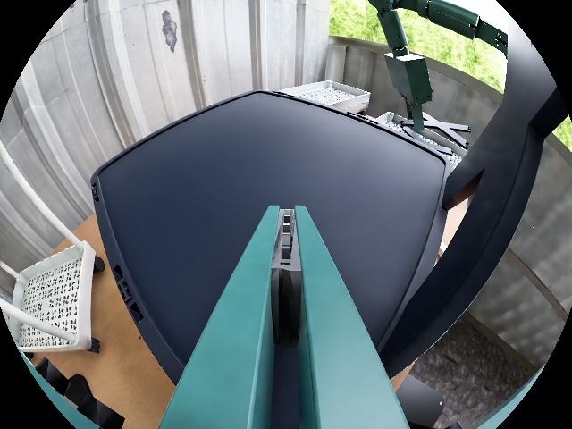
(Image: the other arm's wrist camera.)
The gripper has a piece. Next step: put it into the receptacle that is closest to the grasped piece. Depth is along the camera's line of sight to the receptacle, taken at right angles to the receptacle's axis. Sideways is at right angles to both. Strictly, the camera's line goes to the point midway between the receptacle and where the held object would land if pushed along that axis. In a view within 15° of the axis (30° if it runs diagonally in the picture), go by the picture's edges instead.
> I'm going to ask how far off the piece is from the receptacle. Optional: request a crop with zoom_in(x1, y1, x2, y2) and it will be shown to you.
zoom_in(320, 40, 520, 240)
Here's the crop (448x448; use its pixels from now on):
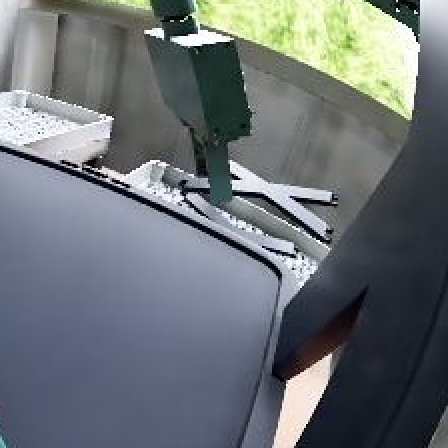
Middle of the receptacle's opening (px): (240,222)
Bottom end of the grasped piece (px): (264,193)
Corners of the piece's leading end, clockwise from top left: (173,190), (212,156), (337,199), (329,247)
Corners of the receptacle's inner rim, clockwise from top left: (108,189), (155,160), (341,257), (343,317)
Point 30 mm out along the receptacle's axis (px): (248,199)
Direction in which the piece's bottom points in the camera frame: [0.19, 0.68, 0.71]

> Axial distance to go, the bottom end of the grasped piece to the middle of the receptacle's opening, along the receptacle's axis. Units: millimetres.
Can't tell exactly from this far: probably 31 to 90 mm. A closer look would help.
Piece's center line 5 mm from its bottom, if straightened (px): (265,189)
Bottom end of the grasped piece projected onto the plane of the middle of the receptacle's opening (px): (251,225)
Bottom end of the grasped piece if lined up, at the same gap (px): (252,189)

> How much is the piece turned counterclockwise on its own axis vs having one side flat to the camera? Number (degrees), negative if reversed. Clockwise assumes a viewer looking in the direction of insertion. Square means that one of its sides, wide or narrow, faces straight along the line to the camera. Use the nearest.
-7

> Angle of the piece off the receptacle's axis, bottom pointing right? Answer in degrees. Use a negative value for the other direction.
10

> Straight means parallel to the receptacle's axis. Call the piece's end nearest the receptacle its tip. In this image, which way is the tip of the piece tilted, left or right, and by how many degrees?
Right, 10 degrees
